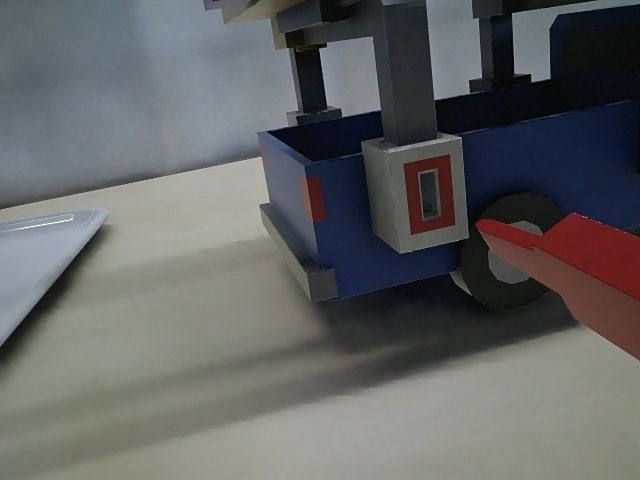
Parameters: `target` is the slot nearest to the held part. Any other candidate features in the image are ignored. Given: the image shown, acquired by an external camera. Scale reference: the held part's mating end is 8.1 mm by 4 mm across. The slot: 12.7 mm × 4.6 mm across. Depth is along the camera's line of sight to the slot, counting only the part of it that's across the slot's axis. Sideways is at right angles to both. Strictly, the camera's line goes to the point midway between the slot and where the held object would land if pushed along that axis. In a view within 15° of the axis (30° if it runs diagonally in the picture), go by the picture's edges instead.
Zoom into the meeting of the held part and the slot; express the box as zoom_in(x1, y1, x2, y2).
zoom_in(410, 130, 590, 310)
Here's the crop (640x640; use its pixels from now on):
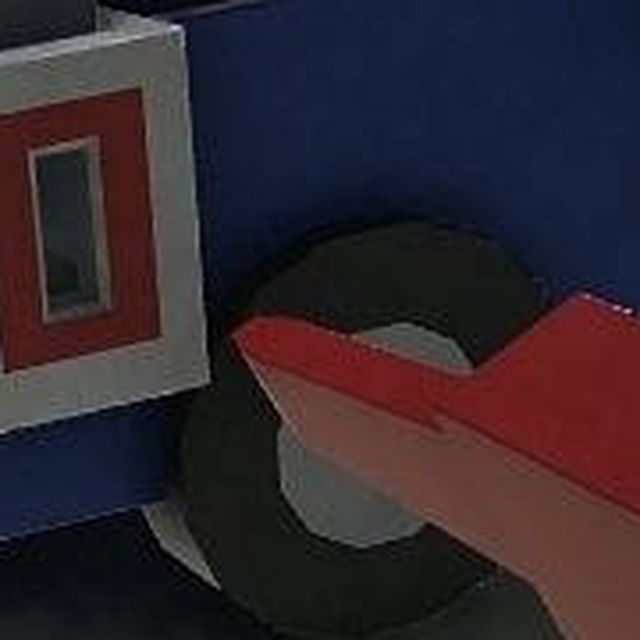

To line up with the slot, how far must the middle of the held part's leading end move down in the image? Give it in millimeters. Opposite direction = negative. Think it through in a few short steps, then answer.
Leading end at (261, 359), slot at (71, 231)
Gap along the axis ≈ 31.5 mm
Pushed straight in, it lands at (69, 255)
Its miss has a component of 22.1 px down in the image
Scale that way ≈ 12.68 px/mm
Offset = 22.1 / 12.68 = 1.7 mm
Final answer: -1.7

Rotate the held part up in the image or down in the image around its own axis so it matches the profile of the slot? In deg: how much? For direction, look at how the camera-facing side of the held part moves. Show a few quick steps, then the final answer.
Across its leading end, its midline runs from (247, 370) to (276, 348)
Matched to the slot, that would run from (245, 363) to (278, 356)
So it's rolled about 26° down in the image
Final answer: up, 26 degrees

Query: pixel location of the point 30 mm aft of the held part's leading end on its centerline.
(535, 511)

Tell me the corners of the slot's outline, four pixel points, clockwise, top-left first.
(34, 154), (94, 142), (108, 305), (50, 318)

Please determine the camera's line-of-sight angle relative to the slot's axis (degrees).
27 degrees
